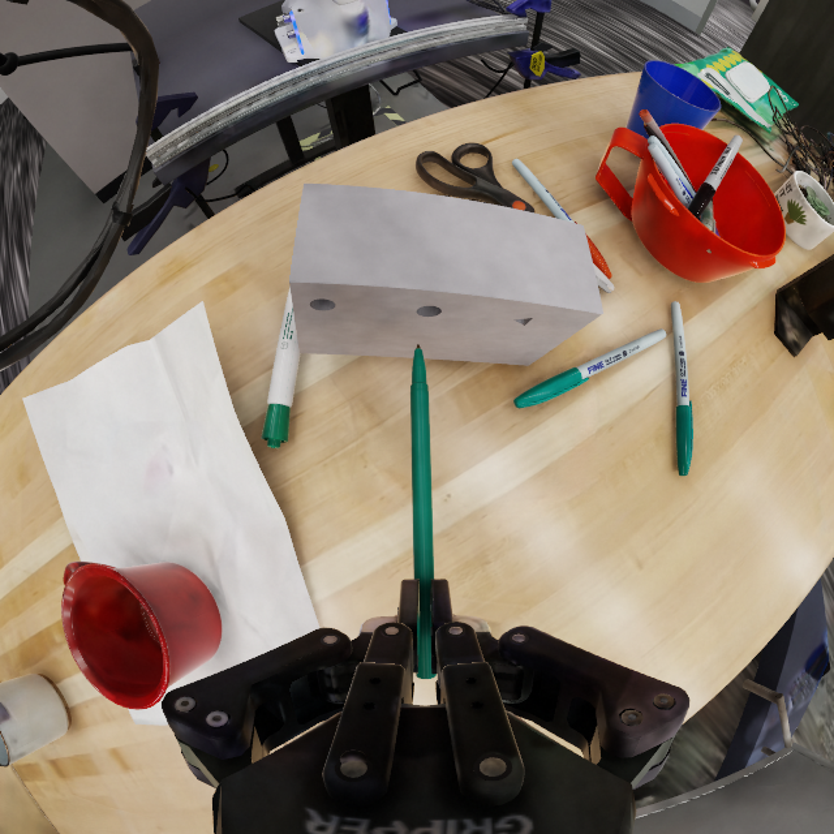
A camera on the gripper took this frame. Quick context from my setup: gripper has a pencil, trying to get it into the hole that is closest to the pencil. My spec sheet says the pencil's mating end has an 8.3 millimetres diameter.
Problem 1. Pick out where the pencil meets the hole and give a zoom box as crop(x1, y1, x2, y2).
crop(370, 270, 510, 410)
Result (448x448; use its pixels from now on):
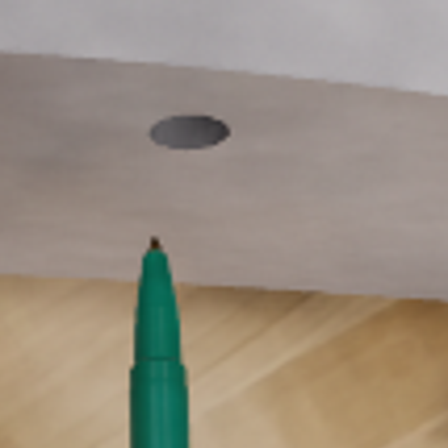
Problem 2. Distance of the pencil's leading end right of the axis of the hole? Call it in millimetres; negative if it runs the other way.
-5.6
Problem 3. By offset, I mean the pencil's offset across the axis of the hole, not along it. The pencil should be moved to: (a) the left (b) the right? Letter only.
b
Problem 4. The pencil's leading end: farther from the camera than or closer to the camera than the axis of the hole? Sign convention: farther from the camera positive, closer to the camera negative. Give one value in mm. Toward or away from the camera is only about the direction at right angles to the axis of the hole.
-0.7
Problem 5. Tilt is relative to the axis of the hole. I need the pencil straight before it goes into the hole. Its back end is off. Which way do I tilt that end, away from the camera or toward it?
Away from the camera.
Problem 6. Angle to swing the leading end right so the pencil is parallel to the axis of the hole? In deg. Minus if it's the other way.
0
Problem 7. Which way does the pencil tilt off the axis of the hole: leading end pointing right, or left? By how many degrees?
0 degrees
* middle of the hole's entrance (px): (189,132)
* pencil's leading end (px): (154,236)
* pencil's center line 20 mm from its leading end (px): (158,360)
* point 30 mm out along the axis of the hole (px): (195,317)
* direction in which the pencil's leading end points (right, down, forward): [-0.02, -0.95, 0.32]
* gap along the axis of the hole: 17.4 mm
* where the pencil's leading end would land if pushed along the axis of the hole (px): (152,131)
